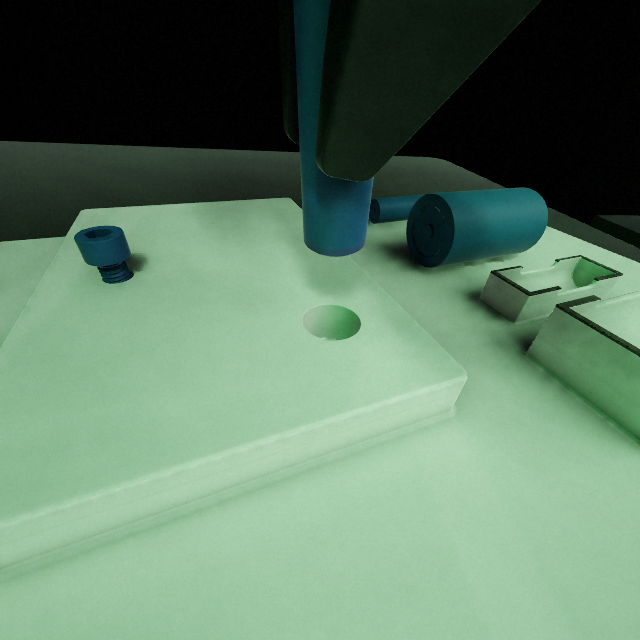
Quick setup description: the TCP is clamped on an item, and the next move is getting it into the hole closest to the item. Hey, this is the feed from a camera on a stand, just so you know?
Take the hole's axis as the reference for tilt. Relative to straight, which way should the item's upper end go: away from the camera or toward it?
Its upper end should go away from the camera.
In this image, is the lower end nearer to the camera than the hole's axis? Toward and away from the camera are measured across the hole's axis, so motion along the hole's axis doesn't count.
No
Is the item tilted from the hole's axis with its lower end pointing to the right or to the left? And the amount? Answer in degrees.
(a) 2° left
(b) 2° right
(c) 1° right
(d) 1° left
b
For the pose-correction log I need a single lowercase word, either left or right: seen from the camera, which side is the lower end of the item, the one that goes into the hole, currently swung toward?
right
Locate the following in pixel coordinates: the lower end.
x=334, y=240
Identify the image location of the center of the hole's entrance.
x=331, y=320
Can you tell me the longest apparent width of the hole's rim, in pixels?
58
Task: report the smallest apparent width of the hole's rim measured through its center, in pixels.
35
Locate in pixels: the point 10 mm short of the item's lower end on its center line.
x=336, y=202
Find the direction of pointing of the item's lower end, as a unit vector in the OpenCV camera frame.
[-0.01, 0.69, 0.72]
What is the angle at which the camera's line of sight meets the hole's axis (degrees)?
53
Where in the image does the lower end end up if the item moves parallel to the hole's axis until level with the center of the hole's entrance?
x=328, y=310
